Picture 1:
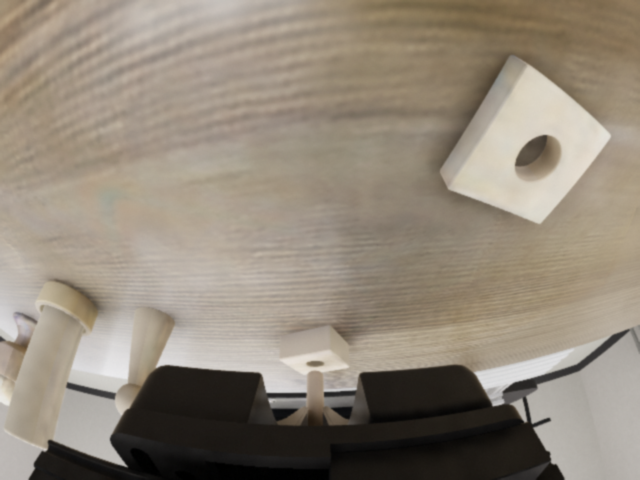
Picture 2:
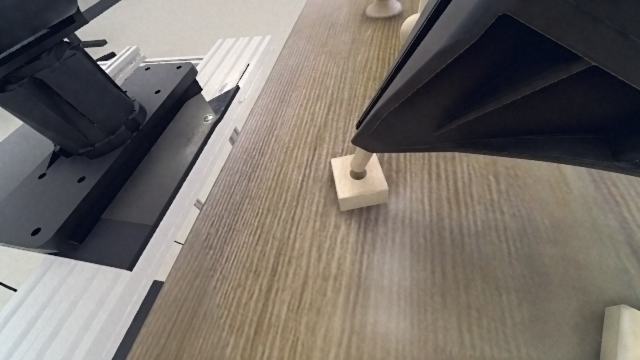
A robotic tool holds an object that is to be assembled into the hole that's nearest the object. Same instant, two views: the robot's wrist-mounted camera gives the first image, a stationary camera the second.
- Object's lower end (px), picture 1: (315, 374)
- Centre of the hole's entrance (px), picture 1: (315, 364)
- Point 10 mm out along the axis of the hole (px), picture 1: (315, 381)
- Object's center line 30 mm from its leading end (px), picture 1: (314, 421)
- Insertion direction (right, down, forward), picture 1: [-0.01, -0.73, 0.68]
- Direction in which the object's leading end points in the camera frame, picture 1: [0.00, -0.46, 0.89]
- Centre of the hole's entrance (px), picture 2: (358, 172)
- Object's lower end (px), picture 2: (357, 166)
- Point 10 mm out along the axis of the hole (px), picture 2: (357, 162)
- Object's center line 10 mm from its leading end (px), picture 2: (362, 156)
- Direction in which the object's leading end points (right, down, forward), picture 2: [-0.17, 0.49, 0.86]
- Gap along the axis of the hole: 6.1 mm
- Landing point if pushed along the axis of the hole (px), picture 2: (357, 172)
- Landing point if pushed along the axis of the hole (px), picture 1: (315, 364)

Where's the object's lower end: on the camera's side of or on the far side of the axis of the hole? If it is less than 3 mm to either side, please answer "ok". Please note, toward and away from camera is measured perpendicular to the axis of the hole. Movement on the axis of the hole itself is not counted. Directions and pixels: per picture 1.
ok

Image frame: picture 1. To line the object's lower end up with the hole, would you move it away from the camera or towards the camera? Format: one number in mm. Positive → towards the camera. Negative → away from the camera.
+0.4

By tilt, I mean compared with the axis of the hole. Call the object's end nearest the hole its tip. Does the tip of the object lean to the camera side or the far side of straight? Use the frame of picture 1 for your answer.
It leans to the far side, by 20°.

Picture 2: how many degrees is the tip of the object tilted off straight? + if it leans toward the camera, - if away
-5°

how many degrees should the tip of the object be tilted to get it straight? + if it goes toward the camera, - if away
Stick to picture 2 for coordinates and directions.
+5°
